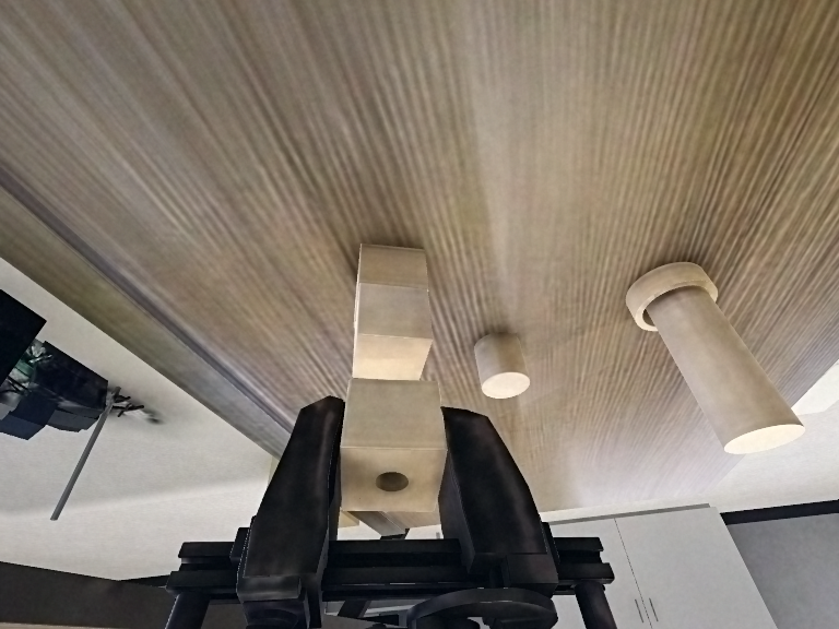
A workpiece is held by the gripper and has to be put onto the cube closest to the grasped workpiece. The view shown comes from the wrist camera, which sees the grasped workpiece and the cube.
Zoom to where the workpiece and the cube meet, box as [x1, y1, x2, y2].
[230, 270, 530, 570]
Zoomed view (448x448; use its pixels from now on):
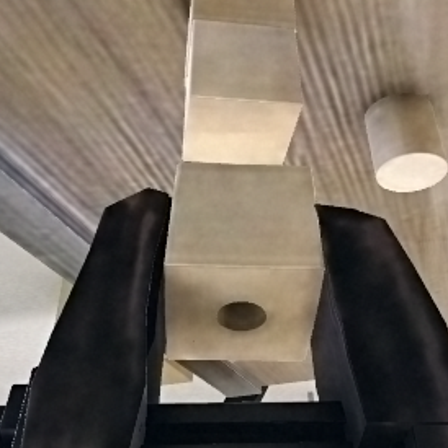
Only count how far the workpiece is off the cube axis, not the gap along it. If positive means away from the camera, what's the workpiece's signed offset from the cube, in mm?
-9.7 mm
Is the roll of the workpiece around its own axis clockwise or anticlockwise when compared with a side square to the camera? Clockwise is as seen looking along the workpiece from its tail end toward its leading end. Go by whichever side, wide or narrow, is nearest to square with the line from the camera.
clockwise
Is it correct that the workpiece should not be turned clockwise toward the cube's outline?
No
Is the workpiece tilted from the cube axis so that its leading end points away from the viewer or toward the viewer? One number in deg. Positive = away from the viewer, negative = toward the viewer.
15
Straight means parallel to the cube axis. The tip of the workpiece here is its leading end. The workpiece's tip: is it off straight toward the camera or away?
Away, by 15°.
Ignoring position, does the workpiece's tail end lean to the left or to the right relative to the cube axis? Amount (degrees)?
left, 1°
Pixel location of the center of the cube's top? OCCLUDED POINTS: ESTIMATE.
x=239, y=135
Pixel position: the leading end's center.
x=240, y=209
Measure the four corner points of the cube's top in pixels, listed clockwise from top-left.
x=188, y=97, x=304, y=104, x=282, y=167, x=181, y=162
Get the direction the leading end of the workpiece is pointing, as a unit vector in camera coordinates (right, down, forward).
[-0.05, -0.56, 0.83]
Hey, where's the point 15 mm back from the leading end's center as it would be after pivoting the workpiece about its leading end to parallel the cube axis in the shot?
x=241, y=273
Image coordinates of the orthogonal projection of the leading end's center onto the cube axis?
x=240, y=228
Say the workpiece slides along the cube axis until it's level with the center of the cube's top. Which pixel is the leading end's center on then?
x=239, y=113
